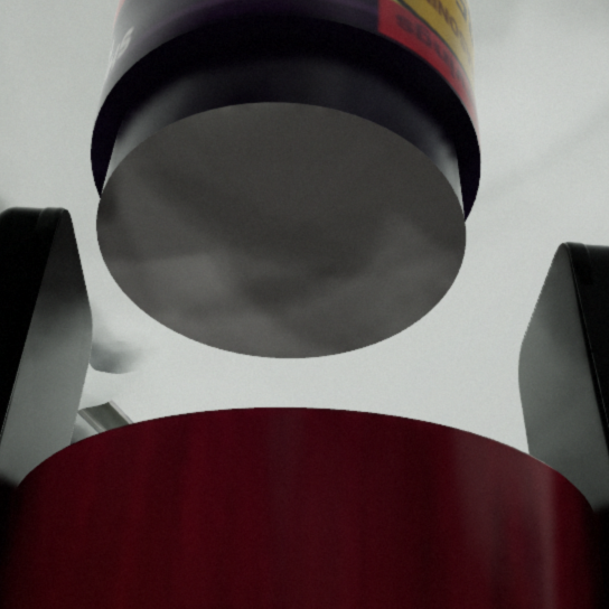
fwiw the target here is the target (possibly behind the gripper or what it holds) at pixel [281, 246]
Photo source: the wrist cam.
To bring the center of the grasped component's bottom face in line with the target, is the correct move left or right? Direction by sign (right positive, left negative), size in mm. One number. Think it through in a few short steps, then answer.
Leading end at [303, 536], target at [281, 246]
Gap along the axis ≈ 34.6 mm
Pushed straight on, it lands at [313, 251]
Its miss has a component of 31.9 px right
Scale that way ≈ 8.73 px/mm
Offset = 31.9 / 8.73 = 3.7 mm
Answer: -3.7
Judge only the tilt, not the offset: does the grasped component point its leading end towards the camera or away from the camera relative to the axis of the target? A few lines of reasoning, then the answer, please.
If it were straight, the grasped component would be seen about 63° from end-on
It's seen about 70° from end-on
Its back end leans 70 - 63 = 7° away from the camera, so its leading end points towards the camera
Answer: Towards
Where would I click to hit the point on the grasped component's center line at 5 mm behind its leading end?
[301, 594]
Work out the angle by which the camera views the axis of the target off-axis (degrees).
47
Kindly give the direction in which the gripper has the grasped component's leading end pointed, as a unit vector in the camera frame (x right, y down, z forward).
[0.02, -0.77, 0.64]
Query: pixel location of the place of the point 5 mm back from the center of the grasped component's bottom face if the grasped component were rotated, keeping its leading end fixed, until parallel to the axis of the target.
[302, 591]
